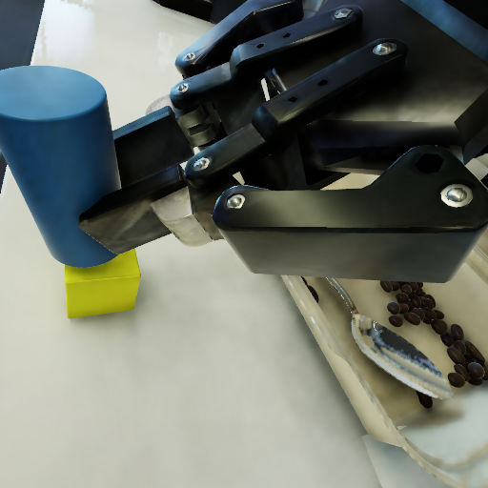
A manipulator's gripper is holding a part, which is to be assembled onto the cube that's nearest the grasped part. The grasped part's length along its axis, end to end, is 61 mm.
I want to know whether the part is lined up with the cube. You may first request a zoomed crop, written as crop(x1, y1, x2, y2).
crop(0, 30, 270, 300)
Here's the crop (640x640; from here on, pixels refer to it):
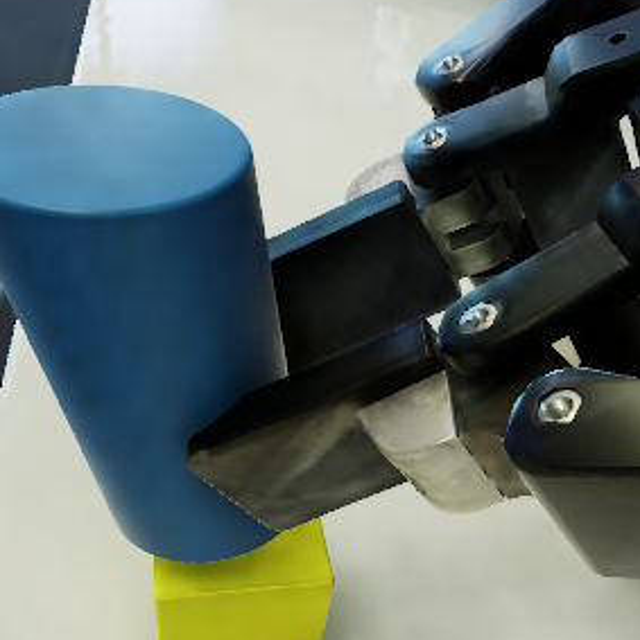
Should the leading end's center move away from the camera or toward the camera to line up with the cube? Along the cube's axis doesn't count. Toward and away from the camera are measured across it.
Toward
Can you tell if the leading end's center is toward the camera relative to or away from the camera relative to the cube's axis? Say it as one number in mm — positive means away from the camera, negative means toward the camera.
2
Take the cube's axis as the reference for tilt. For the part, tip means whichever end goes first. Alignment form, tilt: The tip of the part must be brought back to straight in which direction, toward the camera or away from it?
The tip must be brought back 2° toward the camera.
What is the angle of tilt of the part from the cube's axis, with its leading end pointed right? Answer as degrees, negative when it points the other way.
10
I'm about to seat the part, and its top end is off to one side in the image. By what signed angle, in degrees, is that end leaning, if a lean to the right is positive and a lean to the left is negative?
-10°
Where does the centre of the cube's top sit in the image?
(241, 525)
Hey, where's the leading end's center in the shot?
(212, 493)
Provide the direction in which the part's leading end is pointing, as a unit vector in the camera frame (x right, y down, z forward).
[-0.18, 0.64, 0.75]
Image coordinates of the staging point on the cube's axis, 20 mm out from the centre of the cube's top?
(245, 445)
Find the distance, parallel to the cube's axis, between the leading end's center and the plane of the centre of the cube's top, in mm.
6 mm
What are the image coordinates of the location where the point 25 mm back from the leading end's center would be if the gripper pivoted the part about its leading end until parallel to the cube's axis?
(213, 380)
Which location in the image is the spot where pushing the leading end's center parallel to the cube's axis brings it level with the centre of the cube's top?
(212, 517)
